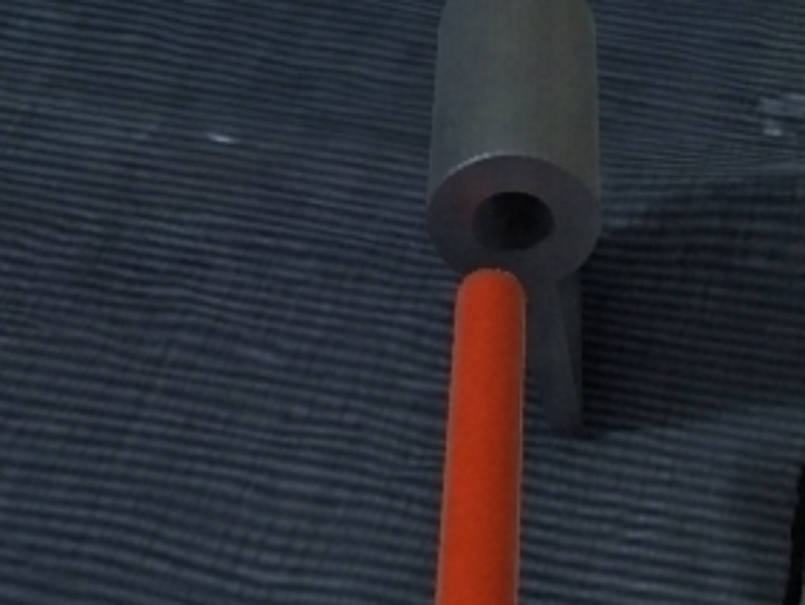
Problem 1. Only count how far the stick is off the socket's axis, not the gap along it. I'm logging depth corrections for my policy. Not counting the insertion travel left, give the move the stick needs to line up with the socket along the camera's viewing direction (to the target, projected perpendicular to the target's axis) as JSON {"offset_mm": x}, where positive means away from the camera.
{"offset_mm": -1.0}
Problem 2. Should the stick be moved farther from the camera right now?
No
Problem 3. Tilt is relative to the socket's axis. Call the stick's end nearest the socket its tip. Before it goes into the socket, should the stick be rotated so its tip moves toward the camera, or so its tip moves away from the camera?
It should be rotated so its tip moves toward the camera.
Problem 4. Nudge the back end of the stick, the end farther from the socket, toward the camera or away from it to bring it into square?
Away from it
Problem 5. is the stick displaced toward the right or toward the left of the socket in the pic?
toward the left
